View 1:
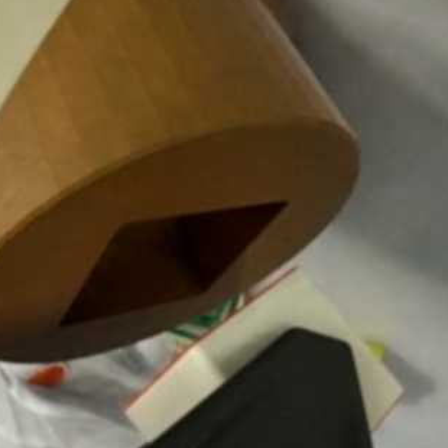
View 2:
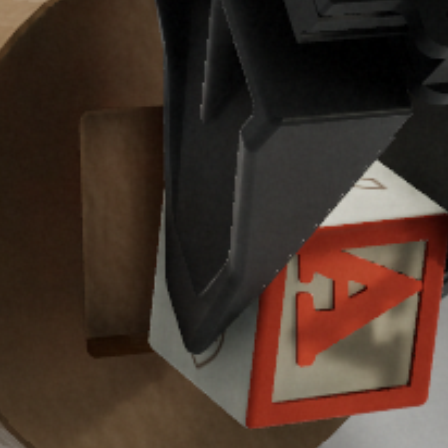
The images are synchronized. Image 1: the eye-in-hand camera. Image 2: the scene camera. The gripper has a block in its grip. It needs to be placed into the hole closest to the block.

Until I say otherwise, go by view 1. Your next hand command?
Tilt the block's rear end 13.4 degrees left and 10.3 degrees toward the camera, pivoting on its leading end. Then guide it straight in.
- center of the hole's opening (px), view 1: (170, 266)
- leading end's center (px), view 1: (208, 338)
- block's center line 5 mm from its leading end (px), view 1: (226, 359)
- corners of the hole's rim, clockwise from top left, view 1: (119, 223), (291, 199), (204, 294), (56, 328)
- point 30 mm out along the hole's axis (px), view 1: (241, 411)
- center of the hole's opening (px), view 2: (192, 226)
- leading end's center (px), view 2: (246, 240)
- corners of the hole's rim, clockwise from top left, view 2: (79, 111), (295, 93), (301, 336), (86, 361)
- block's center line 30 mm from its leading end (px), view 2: (349, 323)
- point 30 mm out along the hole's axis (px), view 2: (295, 247)
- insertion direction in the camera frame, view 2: [-0.54, -0.11, 0.83]
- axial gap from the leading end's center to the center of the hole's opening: 15.6 mm
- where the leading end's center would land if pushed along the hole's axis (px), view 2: (194, 229)
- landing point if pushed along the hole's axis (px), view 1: (173, 264)
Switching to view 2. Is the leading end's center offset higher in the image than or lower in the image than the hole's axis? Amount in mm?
lower, 0.4 mm
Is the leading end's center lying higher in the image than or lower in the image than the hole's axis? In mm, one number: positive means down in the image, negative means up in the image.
0.4
